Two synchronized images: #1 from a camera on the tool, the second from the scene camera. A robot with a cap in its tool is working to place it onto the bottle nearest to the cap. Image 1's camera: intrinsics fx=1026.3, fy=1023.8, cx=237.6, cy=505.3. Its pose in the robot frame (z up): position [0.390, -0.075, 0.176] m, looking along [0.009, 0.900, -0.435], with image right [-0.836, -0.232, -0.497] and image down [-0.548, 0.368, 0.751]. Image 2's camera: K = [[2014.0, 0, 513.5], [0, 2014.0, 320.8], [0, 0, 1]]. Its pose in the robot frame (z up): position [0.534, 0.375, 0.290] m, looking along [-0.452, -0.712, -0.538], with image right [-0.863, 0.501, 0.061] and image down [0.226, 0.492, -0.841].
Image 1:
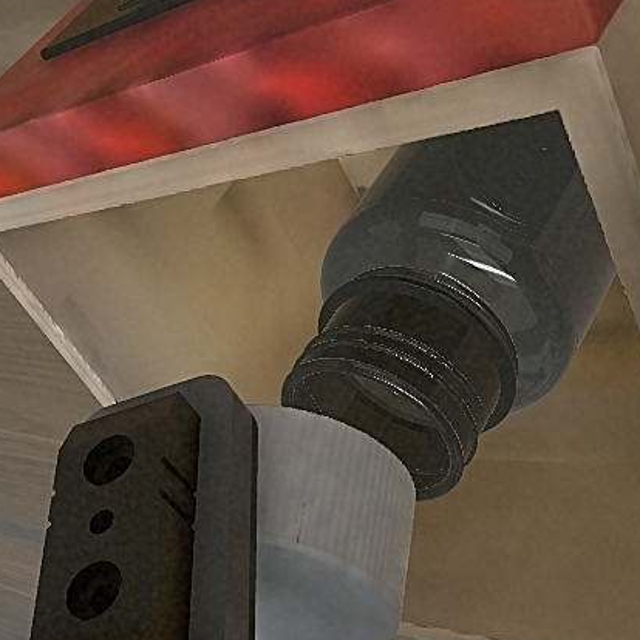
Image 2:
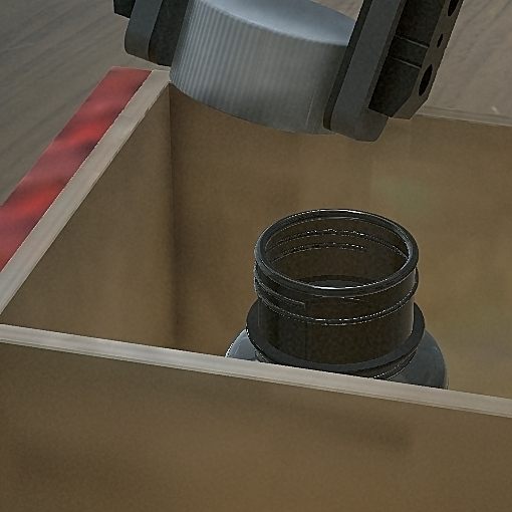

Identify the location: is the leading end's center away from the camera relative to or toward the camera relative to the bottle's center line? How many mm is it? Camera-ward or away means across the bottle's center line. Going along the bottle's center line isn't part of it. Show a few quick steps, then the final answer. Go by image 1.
Image 1: leading end at [279, 483], bottle at [366, 438]
Image 2: leading end at [260, 100], bottle at [337, 247]
Let g be the gap along the axis, d the offset away from image 1's camera, and s the offset to the right in image 1
s ≈ -7.3 mm
In image 1 it looks 11.2 mm out along the axis: 0.84 g + 0.54 d + 0.01 s = 11.2
In image 2 it looks 28.4 mm out along the axis: 0.86 g - 0.45 d + 0.25 s = 28.4
Solving: g = 25.4 mm, d = -18.6 mm
Final answer: toward, 18.6 mm
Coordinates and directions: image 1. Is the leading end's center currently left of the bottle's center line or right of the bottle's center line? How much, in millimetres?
left, 7.3 mm
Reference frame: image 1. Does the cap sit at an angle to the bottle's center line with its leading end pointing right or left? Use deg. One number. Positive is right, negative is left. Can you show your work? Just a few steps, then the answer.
Leading end at [279, 483]
10 mm back along its center line: [266, 547]
If it were straight, that would be at [242, 539]
The difference has a component of 24.8 px right
At about 7.64 px/mm, that's 24.8 / 7.64 = 3.2 mm
Its rear end leans asin(3.2 / 10) = 19° that way, so its leading end points left
Final answer: -19
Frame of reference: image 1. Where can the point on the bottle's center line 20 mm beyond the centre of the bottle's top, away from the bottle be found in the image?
[308, 531]
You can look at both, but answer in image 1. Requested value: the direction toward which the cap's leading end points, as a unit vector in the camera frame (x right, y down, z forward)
[0.18, -0.86, 0.48]
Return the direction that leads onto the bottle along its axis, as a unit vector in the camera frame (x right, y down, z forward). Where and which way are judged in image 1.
[0.50, -0.75, 0.44]
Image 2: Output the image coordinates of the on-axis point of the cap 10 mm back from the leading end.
[274, 52]
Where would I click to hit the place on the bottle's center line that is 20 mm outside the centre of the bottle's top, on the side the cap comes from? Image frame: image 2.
[338, 157]
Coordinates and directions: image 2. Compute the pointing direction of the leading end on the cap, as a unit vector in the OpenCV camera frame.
[-0.30, 0.90, 0.31]
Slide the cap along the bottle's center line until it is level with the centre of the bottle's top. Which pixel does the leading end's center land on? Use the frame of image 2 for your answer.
[261, 213]
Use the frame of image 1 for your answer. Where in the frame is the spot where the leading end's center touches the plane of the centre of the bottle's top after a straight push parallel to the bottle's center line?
[362, 354]
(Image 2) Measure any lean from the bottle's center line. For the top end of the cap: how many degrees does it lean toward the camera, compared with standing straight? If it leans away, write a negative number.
-12°
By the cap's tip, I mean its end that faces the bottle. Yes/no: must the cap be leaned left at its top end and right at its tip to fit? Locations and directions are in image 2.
yes
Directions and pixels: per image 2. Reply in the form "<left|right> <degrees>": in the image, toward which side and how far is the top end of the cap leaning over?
right 15
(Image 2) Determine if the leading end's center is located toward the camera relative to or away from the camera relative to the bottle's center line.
away
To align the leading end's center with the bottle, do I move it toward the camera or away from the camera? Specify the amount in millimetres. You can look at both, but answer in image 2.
toward, 13.1 mm
